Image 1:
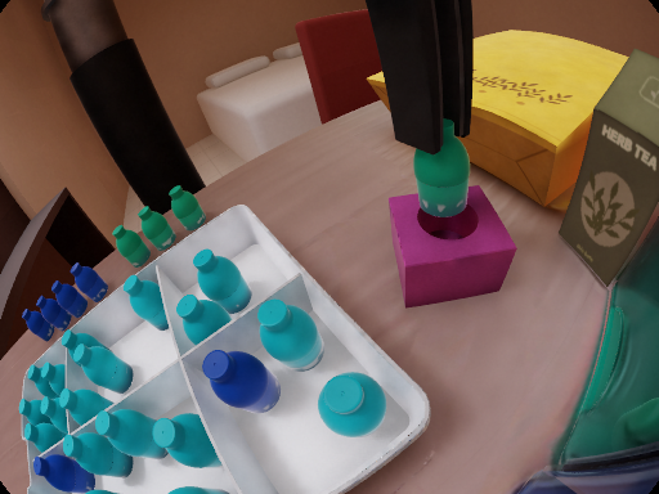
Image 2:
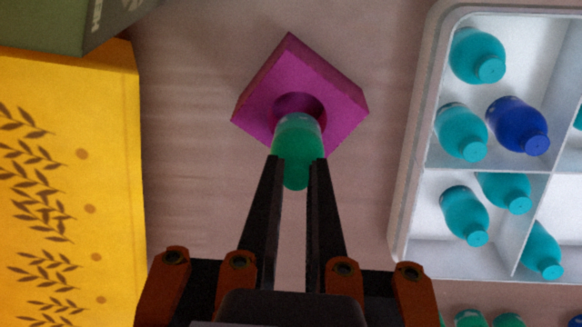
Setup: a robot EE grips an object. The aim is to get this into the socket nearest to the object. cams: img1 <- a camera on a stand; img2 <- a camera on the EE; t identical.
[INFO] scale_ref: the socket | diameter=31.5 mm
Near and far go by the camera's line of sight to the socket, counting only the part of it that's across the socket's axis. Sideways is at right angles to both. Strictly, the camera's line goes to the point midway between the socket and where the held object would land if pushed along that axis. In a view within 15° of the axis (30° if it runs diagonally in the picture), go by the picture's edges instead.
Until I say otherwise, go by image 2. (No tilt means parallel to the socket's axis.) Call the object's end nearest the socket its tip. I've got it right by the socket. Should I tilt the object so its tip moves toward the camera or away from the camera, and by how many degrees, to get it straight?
Tip away from the camera, 4°
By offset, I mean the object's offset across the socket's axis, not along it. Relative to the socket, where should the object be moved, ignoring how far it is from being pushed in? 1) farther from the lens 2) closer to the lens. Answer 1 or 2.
2
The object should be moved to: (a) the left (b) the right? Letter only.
a
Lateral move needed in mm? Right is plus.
-1 mm
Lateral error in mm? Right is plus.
1 mm
